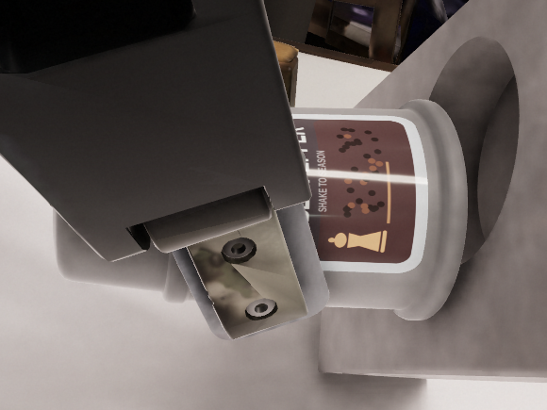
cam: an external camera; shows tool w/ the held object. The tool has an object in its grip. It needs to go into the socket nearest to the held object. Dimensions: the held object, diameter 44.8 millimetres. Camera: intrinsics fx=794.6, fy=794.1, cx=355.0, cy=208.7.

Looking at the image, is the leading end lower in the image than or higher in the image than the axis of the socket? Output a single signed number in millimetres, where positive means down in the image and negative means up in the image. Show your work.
Leading end at (423, 210), socket at (459, 152)
Gap along the axis ≈ 3.2 mm
Pushed straight in, it lands at (437, 211)
Its miss has a component of 62.4 px down in the image
Scale that way ≈ 4.95 px/mm
Offset = 62.4 / 4.95 = 12.6 mm
Final answer: +12.6
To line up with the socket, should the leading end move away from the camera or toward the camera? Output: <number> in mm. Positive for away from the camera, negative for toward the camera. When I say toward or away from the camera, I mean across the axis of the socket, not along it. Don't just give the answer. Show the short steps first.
Leading end at (423, 210), socket at (459, 152)
Gap along the axis ≈ 3.2 mm
Pushed straight in, it lands at (437, 211)
Its miss has a component of 12.4 px away from the camera
Scale that way ≈ 2.05 px/mm
Offset = 12.4 / 2.05 = 6.0 mm
Final answer: -6.0
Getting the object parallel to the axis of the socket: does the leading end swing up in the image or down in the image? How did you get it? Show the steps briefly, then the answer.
Leading end at (423, 210)
20 mm back along its center line: (329, 207)
If it were straight, that would be at (330, 197)
The difference has a component of 10.0 px down in the image
At about 5.05 px/mm, that's 10.0 / 5.05 = 2.0 mm
Its tail end leans asin(2.0 / 20) = 6° that way, so its leading end points up in the image
Final answer: Down
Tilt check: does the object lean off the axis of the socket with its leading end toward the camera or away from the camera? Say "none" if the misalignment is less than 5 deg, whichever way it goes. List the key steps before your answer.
Leading end at (423, 210)
20 mm back along its center line: (329, 207)
If it were straight, that would be at (330, 197)
The difference has a component of 0.5 px away from the camera
At about 1.43 px/mm, that's 0.5 / 1.43 = 0.3 mm
Its tail end leans asin(0.3 / 20) = 1° that way, so its leading end points toward the camera
Final answer: none
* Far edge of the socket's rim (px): (416, 149)
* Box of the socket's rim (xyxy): [413, 36, 519, 266]
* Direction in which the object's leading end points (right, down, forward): [0.96, 0.03, 0.29]
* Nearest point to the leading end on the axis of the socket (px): (444, 149)
